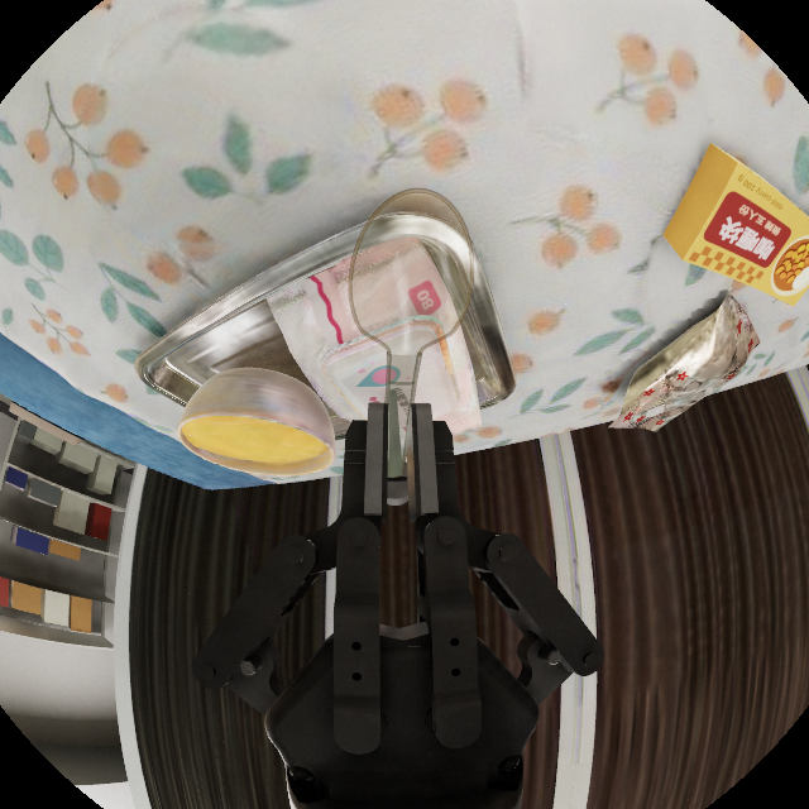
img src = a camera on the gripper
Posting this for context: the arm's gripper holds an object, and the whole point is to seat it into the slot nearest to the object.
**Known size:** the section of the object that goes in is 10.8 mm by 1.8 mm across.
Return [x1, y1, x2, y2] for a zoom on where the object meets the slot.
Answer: [340, 430, 470, 560]
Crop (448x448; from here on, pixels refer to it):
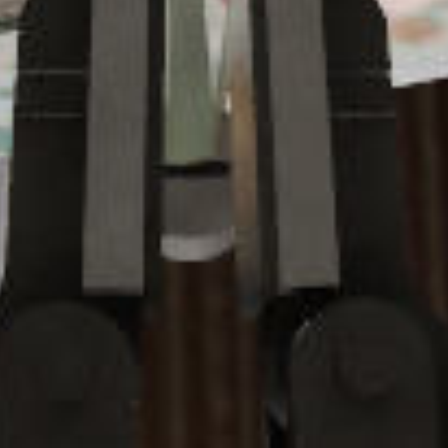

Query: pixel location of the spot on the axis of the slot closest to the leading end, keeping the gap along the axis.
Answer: [193, 165]

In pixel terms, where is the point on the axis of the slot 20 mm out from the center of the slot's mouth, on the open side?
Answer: [198, 124]

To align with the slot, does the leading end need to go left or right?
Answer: right

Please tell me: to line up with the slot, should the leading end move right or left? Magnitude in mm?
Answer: right, 2.1 mm

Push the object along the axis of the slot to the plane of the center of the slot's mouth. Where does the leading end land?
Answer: [177, 165]

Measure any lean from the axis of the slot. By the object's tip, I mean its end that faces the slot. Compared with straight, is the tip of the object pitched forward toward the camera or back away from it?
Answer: The tip is pitched forward toward the camera.

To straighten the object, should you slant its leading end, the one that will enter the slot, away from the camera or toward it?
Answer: away

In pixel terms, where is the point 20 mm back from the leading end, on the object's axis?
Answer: [184, 99]

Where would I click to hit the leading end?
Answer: [178, 162]

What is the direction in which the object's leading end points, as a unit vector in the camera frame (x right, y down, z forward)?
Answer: [-0.07, 0.58, 0.81]

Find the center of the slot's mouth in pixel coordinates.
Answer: [192, 168]

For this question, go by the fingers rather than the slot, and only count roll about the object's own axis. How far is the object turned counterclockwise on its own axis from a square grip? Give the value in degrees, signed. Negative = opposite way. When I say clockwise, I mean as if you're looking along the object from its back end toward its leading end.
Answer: 0

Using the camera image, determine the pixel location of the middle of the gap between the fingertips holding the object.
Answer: [200, 8]

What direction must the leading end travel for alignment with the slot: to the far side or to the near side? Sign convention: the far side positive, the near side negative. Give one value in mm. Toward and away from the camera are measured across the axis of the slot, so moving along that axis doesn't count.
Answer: -0.3

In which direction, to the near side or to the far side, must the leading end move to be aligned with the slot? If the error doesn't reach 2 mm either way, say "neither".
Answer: neither
